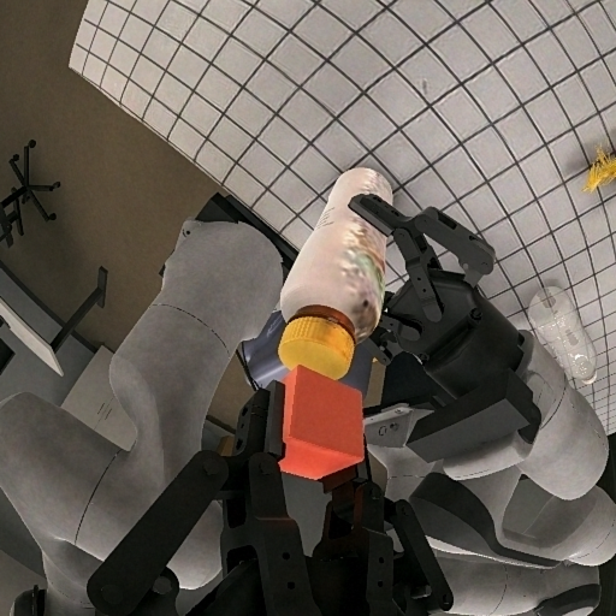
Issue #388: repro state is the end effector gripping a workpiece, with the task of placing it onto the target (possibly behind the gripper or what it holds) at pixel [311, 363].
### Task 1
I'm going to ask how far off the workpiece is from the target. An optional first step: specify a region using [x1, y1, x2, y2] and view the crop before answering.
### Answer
[180, 300, 400, 520]
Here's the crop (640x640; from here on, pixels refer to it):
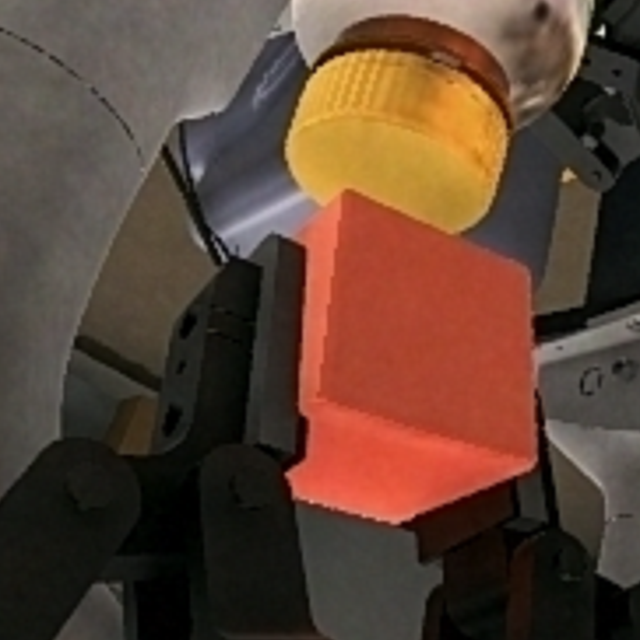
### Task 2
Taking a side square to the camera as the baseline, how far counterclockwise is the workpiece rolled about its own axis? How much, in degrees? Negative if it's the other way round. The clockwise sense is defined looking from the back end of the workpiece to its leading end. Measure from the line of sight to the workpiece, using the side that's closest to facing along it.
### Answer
-31
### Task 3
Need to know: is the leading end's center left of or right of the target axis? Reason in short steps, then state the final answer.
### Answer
Leading end at (380, 277), target at (384, 184)
Gap along the axis ≈ 19.0 mm
Pushed straight on, it lands at (408, 185)
Its miss has a component of 23.6 px right
Scale that way ≈ 5.65 px/mm
Offset = 23.6 / 5.65 = 4.2 mm
=> Right
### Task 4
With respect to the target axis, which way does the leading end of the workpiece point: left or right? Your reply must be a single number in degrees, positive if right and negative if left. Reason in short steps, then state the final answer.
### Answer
Leading end at (380, 277)
30 mm back along its center line: (366, 444)
If it were straight, that would be at (326, 444)
The difference has a component of 36.7 px right
At about 6.82 px/mm, that's 36.7 / 6.82 = 5.4 mm
Its back end leans asin(5.4 / 30) = 10° that way, so its leading end points left
=> -10
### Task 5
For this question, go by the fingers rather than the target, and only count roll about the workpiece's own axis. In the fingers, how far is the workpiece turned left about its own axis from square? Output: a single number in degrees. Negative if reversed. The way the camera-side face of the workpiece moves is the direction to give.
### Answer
1
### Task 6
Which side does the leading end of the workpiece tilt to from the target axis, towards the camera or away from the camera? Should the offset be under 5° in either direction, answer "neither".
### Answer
Away
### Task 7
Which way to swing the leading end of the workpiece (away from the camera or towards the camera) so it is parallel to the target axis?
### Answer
Towards
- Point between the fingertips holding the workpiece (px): (367, 344)
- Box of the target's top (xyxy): [285, 117, 488, 241]
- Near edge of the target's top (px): (401, 125)
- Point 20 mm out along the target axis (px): (352, 280)
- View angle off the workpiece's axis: 56°
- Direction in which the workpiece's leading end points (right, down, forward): [0.07, -0.64, 0.77]
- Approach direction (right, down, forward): [0.27, -0.70, 0.67]
